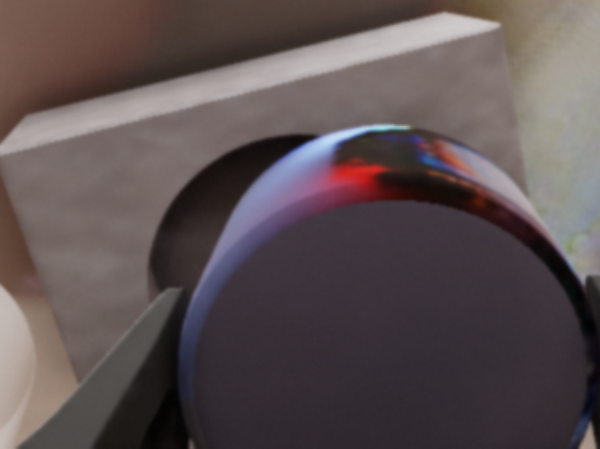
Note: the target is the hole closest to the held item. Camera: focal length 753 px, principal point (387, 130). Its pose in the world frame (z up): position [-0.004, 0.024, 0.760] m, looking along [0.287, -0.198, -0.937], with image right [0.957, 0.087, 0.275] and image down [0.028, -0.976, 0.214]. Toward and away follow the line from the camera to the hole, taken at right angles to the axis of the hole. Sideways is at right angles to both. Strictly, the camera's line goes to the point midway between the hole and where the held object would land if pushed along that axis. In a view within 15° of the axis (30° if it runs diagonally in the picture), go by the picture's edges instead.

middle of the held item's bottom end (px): (383, 287)
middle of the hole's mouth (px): (295, 271)
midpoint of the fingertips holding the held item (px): (387, 305)
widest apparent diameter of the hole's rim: 287 px
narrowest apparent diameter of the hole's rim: 257 px
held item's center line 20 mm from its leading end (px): (387, 339)
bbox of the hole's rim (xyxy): [147, 134, 427, 399]
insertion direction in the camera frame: [-0.27, -0.21, 0.94]
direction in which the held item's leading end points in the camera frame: [-0.04, -0.23, 0.97]
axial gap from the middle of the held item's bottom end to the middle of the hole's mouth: 0.033 m
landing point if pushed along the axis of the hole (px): (345, 230)

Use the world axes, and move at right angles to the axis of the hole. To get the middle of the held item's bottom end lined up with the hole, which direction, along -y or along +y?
-y

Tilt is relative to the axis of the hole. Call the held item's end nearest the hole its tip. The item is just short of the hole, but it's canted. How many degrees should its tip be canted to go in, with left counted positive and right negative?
+13°

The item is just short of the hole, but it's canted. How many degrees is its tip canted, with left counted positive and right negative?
-13°

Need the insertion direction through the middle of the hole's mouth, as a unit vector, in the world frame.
[0.00, 0.00, -1.00]

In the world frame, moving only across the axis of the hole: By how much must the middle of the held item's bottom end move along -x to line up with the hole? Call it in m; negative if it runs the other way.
0.011

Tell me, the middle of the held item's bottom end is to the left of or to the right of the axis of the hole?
right

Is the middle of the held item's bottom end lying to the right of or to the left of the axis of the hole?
right

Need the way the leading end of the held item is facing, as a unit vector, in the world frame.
[0.23, 0.03, -0.97]

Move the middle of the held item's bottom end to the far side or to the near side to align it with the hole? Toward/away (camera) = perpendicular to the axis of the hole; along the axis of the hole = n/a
far side

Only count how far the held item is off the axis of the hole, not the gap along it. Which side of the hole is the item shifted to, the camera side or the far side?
The camera side, 3 mm.
